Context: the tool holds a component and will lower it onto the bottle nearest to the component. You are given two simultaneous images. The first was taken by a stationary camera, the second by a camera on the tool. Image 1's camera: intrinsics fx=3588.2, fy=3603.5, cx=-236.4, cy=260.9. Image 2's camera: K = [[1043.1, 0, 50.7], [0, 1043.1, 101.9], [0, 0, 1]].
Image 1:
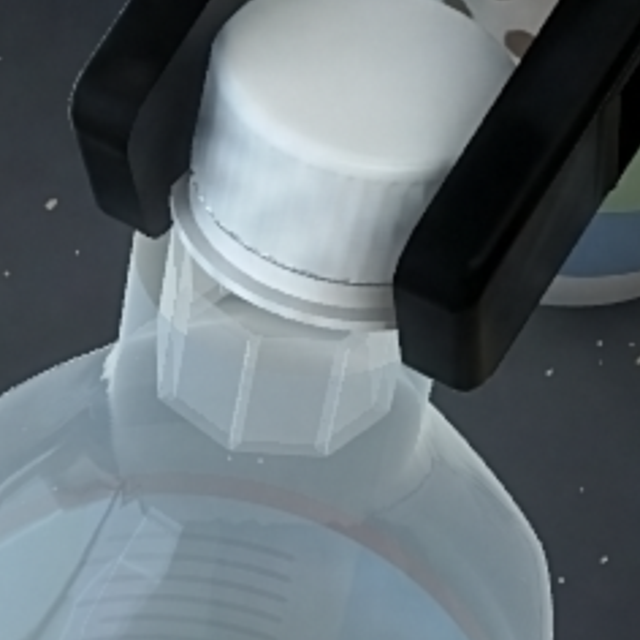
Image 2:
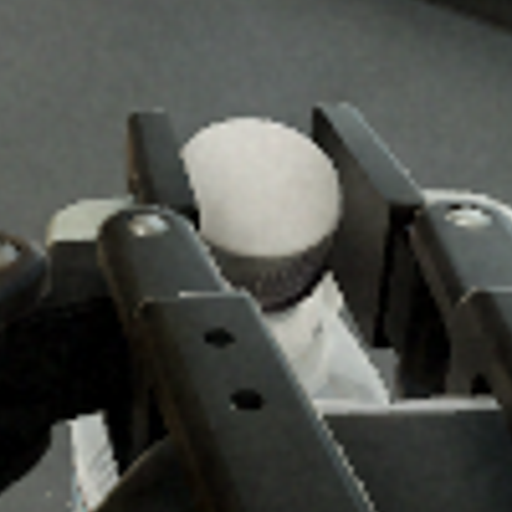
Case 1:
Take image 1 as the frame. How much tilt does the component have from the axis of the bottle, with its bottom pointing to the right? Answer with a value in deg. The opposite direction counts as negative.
-1.5

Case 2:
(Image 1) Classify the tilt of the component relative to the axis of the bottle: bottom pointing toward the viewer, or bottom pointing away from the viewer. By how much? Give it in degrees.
toward, 5.4°

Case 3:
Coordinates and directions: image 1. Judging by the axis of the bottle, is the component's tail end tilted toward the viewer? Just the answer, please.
no

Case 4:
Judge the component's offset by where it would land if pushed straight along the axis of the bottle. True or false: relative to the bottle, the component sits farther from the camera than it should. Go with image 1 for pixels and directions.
False

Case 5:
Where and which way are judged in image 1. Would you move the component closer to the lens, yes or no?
No

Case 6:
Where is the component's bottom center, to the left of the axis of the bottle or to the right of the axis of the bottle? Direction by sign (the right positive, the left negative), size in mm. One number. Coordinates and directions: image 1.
2.7

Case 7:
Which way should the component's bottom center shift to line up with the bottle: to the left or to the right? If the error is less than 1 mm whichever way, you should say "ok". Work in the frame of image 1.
left

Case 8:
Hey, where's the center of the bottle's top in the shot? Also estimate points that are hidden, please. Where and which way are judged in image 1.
[292, 264]

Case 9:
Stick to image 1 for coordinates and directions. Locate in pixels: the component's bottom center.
[333, 224]

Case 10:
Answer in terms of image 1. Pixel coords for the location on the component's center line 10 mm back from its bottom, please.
[356, 130]

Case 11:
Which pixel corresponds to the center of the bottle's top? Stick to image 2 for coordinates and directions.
[258, 276]

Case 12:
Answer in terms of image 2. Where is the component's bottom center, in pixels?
[242, 241]

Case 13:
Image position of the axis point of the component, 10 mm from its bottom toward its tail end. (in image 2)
[251, 207]

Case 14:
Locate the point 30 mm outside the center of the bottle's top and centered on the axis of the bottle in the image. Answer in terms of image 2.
[285, 156]

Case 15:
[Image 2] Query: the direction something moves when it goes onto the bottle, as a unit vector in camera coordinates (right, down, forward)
[0.02, 0.70, 0.72]

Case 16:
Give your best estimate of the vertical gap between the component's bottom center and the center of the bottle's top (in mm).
7.9 mm

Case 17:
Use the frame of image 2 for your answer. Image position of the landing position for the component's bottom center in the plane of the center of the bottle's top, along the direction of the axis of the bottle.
[236, 270]

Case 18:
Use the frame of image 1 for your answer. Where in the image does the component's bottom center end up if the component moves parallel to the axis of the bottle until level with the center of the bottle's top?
[319, 291]

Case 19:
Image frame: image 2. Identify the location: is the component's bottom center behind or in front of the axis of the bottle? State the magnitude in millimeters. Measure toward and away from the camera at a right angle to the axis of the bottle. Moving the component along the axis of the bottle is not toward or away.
behind, 0.2 mm

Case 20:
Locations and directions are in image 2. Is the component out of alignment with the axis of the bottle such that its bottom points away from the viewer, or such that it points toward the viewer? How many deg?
away, 5.1°
